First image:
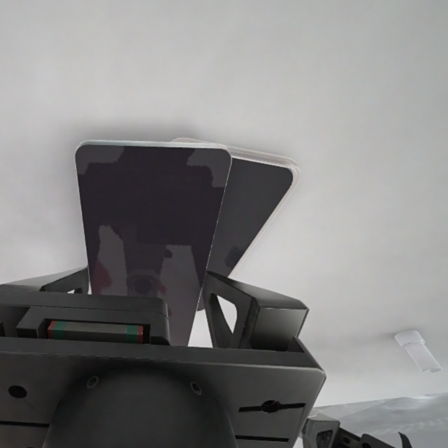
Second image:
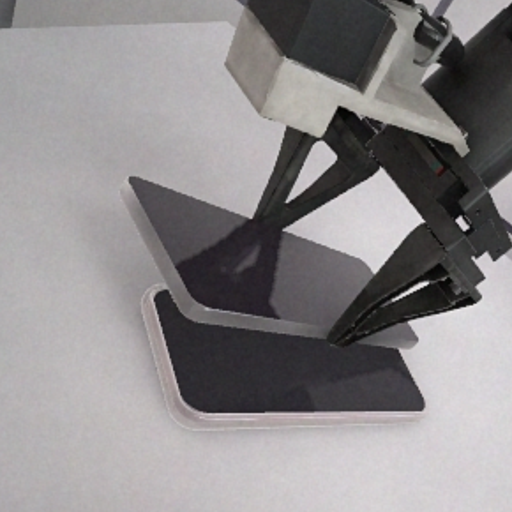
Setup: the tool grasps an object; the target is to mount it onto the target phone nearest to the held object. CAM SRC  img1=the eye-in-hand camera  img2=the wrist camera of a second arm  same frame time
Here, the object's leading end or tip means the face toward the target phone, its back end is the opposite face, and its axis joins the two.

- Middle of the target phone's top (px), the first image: x=192, y=254
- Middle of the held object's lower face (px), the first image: x=145, y=272
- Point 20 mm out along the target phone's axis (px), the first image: x=196, y=276
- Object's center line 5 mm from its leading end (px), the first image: x=145, y=277
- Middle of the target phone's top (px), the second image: x=309, y=357
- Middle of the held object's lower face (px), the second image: x=296, y=287
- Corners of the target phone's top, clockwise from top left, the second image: x=147, y=284, x=384, y=323, x=431, y=412, x=184, y=415
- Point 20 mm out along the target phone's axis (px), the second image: x=328, y=332
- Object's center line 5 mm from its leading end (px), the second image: x=301, y=280
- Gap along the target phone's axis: 17.7 mm
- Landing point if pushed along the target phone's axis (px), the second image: x=281, y=310
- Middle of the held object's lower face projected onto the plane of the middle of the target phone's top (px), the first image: x=146, y=253
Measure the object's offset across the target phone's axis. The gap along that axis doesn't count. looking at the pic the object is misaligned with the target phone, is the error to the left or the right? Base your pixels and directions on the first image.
to the left
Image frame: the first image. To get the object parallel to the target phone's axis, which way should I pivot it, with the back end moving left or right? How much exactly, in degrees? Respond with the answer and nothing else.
Left, 0.8°
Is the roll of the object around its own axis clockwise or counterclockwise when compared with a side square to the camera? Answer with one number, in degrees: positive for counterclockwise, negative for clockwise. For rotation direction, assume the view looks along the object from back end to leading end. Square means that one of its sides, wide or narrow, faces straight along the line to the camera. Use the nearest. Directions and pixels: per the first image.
-1.2
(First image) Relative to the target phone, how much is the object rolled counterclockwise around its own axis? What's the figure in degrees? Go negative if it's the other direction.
9.1
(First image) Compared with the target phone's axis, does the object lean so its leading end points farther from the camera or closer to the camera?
Farther
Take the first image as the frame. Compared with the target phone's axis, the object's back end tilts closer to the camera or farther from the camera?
Closer
